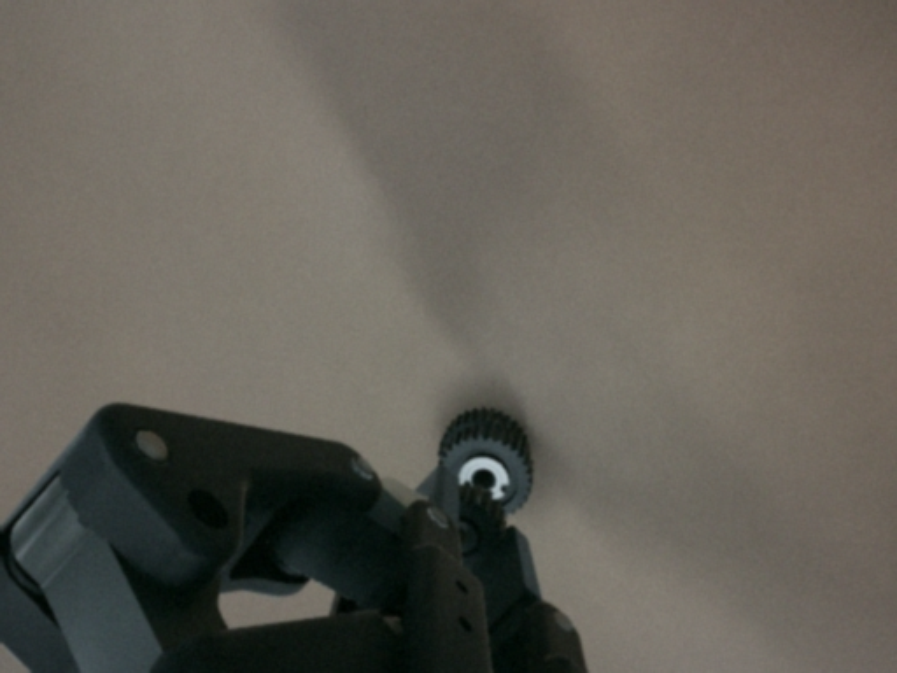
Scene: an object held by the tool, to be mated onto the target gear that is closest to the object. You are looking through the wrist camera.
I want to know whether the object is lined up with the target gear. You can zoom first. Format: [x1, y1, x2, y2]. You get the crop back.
[350, 310, 640, 600]
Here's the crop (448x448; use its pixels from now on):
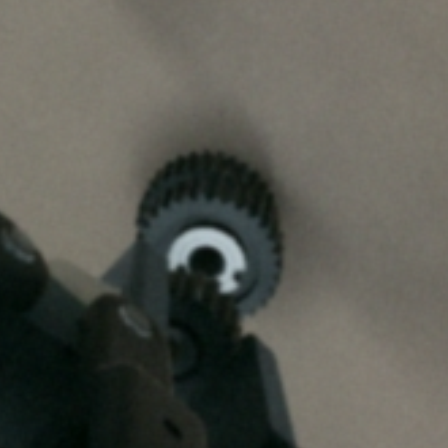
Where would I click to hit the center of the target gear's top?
(206, 263)
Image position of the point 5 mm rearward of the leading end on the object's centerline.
(174, 335)
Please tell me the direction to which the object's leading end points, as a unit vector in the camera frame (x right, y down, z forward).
[0.18, -0.28, 0.94]
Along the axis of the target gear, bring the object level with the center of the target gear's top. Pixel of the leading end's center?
(206, 216)
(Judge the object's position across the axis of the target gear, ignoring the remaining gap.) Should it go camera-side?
No.
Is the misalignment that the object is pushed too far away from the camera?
No
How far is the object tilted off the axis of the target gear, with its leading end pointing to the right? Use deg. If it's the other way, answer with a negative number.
0
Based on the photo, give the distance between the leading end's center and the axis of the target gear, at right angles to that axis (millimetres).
11.1 mm
